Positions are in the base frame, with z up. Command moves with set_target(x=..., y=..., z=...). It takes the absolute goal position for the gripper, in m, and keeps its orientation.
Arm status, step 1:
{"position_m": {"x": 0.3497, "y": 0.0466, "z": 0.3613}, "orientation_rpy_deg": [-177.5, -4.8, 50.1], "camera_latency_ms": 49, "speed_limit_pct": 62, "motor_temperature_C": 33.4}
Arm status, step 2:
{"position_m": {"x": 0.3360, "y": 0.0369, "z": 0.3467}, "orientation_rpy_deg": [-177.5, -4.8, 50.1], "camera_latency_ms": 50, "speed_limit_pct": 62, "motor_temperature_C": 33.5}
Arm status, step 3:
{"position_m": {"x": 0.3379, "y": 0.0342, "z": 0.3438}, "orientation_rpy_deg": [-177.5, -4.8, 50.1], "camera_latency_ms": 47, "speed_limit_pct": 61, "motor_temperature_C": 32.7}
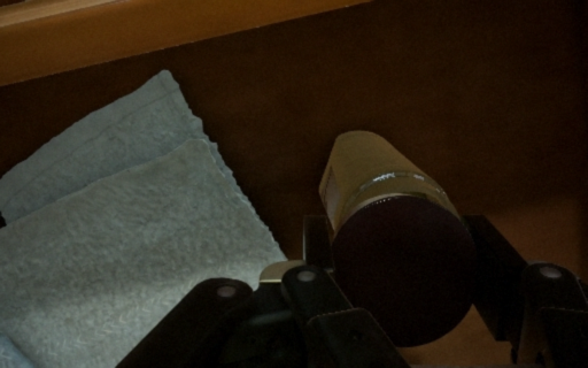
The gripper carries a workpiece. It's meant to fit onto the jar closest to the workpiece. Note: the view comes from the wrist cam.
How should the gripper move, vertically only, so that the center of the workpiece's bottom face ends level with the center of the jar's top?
set_target(x=0.3379, y=0.0342, z=0.3309)
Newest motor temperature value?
32.7 C
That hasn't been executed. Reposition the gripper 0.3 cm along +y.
set_target(x=0.3379, y=0.0372, z=0.3438)
